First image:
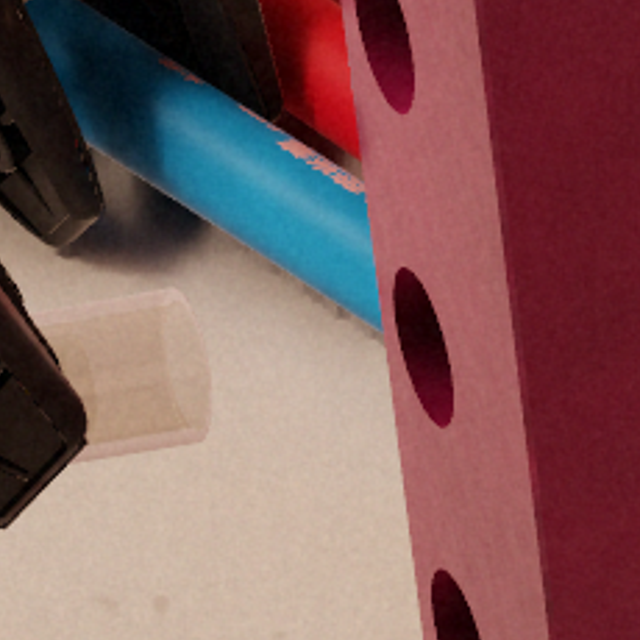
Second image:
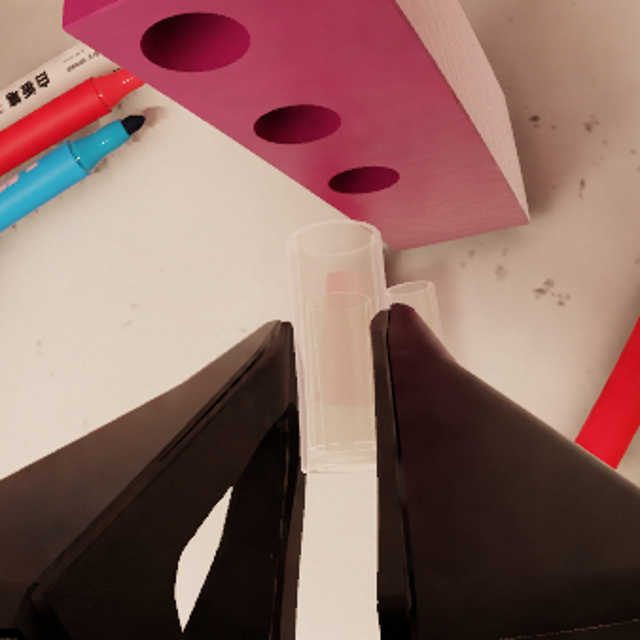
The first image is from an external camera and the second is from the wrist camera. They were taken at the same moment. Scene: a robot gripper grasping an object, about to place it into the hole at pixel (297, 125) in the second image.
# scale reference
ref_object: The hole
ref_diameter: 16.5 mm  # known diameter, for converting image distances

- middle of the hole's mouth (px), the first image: (423, 347)
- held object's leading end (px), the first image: (186, 365)
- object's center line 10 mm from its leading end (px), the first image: (86, 383)
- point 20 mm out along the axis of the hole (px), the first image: (233, 398)
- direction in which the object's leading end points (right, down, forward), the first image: [0.90, -0.16, 0.40]
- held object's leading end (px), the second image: (333, 238)
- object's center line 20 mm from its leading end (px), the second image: (343, 361)
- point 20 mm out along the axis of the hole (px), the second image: (307, 226)
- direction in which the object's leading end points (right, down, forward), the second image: [-0.04, -0.94, 0.34]
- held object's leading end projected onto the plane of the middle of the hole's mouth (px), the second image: (317, 94)
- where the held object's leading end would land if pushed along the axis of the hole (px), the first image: (442, 297)
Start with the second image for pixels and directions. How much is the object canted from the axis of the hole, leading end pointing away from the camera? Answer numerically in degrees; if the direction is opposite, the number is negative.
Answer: 5
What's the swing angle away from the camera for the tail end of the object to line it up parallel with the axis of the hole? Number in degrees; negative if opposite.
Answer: 5
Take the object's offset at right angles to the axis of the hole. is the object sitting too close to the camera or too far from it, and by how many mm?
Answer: too close to the camera, 11.4 mm
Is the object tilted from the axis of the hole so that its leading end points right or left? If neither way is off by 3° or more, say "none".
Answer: none
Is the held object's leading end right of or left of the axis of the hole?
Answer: right
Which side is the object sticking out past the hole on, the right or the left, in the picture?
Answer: right
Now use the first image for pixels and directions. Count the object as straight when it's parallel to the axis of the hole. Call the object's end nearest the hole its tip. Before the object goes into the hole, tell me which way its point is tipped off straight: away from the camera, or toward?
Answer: Away
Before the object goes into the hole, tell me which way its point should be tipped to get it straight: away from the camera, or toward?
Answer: Toward
